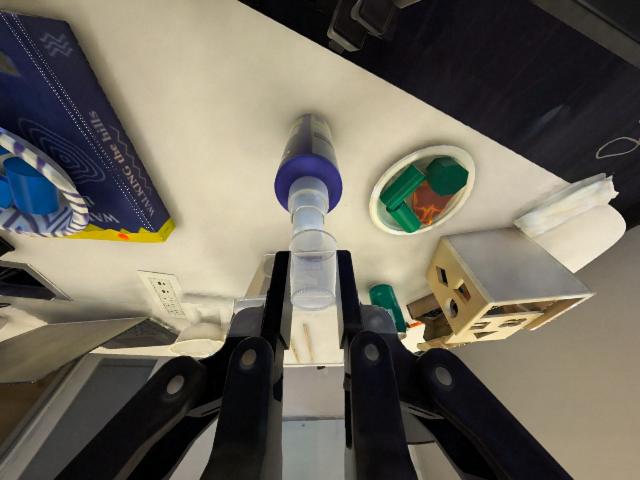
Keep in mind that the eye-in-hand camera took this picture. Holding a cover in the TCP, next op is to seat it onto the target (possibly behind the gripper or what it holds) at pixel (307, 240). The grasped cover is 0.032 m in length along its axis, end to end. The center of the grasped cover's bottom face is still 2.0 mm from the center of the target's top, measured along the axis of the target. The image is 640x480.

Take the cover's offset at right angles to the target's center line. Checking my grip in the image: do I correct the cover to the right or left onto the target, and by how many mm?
Left, 3.3 mm
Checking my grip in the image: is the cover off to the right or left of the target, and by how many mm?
Right, 3.3 mm
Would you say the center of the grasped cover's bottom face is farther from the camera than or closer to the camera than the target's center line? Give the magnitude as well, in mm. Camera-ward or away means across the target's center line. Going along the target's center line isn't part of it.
2.7 mm farther
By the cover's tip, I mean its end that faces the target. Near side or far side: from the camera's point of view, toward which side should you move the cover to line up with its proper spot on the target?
Near side
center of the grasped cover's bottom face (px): (313, 246)
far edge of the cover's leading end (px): (313, 261)
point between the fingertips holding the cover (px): (313, 261)
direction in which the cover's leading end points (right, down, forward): [-0.02, -0.70, 0.71]
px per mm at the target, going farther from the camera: 1.3
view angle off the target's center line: 44 degrees
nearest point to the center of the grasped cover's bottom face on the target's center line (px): (307, 243)
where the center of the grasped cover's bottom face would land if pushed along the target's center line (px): (313, 244)
